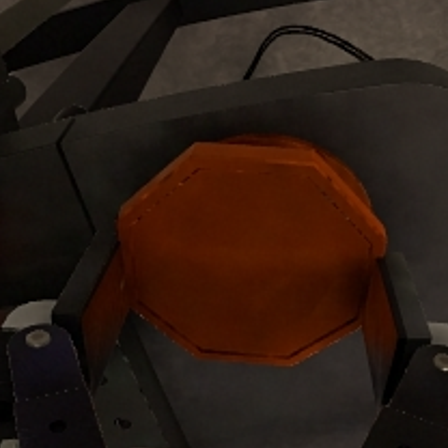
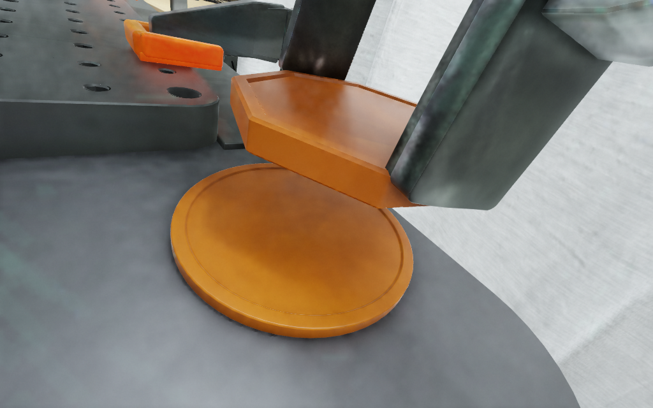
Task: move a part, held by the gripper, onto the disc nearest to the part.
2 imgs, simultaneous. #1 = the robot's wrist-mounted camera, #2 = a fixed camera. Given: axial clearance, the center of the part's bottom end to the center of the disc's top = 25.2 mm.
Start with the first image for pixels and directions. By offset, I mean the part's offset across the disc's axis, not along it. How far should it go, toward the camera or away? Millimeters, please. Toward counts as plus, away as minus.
-12 mm

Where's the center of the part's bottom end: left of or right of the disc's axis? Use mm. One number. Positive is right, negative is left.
-4

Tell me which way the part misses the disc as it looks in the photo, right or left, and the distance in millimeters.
Left, 4 millimeters

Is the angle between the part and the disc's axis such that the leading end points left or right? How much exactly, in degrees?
Right, 1°

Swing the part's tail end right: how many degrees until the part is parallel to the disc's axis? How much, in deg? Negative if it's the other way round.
1

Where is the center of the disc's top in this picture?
(263, 240)

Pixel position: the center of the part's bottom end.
(250, 257)

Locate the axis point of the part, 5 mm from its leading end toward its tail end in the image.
(249, 270)

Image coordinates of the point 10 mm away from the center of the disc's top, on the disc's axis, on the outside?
(263, 260)

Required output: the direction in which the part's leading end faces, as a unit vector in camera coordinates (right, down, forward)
[0.09, -0.63, 0.77]

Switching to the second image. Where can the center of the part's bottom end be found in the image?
(359, 136)

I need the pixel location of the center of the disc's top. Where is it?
(301, 220)

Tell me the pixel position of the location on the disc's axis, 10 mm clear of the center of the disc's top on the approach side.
(309, 191)

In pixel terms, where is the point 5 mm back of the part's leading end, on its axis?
(365, 117)

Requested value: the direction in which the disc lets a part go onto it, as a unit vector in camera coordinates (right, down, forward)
[-0.24, 0.80, 0.55]

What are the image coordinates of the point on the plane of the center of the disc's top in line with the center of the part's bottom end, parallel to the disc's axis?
(334, 211)

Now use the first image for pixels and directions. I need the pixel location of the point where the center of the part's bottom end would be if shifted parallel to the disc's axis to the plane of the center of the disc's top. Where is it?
(253, 204)

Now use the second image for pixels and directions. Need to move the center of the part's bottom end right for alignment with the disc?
No
